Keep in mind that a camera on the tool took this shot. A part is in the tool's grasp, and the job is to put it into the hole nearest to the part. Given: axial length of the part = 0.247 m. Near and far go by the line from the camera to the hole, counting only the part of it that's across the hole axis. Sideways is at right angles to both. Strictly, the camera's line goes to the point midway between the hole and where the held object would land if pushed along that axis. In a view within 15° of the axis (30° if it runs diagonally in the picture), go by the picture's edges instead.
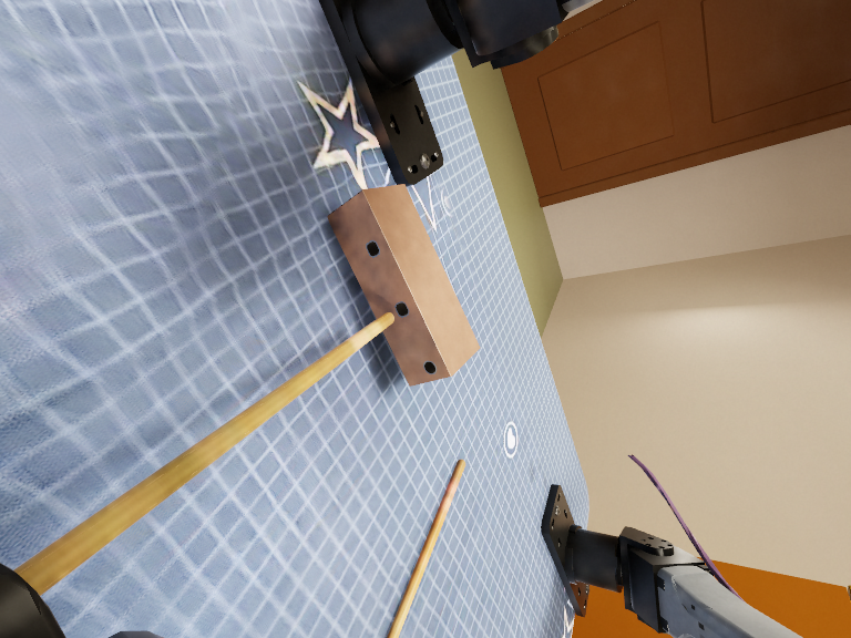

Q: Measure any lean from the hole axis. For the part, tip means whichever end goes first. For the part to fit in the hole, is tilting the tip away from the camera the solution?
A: No

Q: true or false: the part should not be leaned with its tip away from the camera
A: true

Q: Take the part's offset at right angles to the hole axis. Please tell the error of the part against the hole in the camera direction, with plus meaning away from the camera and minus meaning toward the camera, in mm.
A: +2.0 mm

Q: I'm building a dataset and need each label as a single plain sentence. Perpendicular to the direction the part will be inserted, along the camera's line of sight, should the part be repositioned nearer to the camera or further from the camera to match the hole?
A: It should be repositioned nearer to the camera.
